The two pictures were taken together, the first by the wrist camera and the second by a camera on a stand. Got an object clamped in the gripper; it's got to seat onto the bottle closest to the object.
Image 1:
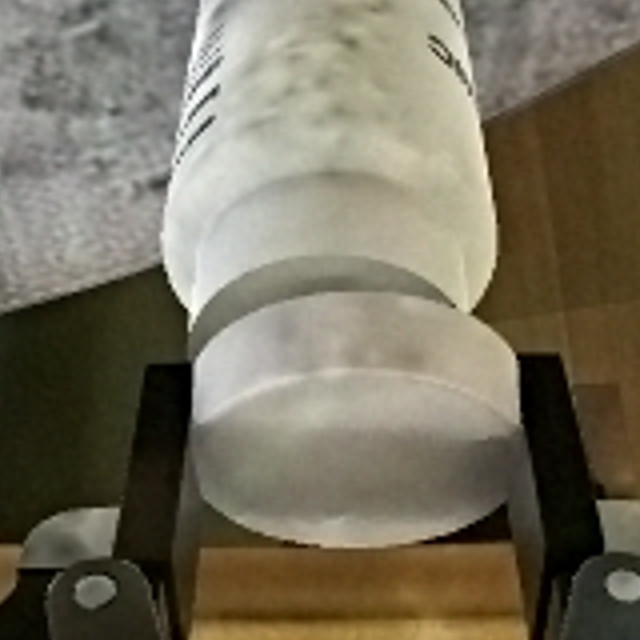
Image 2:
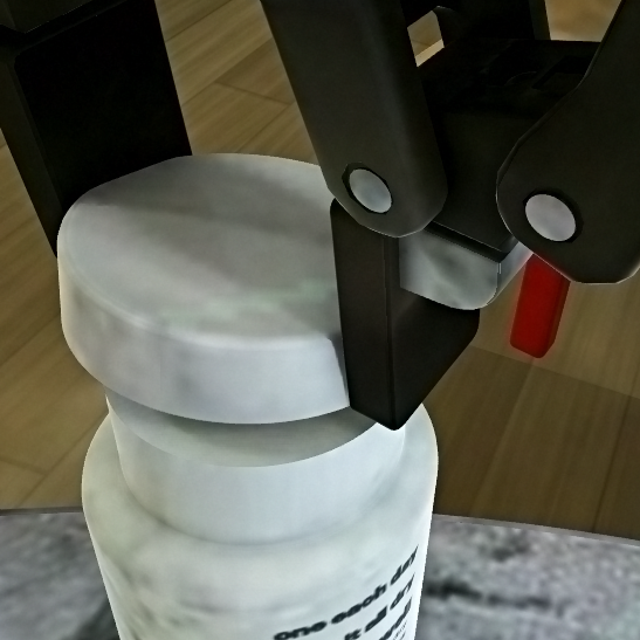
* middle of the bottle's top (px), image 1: (330, 361)
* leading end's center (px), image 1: (356, 393)
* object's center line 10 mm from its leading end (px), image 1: (356, 454)
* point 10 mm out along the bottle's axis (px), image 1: (330, 414)
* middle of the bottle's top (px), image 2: (264, 351)
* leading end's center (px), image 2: (255, 310)
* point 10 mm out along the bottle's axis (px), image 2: (261, 298)
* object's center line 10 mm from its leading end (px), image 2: (259, 251)
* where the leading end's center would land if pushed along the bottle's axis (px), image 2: (256, 330)
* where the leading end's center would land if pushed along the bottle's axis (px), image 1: (355, 373)

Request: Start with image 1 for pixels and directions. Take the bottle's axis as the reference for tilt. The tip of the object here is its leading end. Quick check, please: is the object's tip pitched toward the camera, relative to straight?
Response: Yes

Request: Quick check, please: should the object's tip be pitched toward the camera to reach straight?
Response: No

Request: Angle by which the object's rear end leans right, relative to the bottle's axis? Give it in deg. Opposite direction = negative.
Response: -0.4

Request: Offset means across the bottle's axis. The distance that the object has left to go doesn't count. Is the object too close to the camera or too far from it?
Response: Too far

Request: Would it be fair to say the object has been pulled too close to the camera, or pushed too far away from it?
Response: pushed
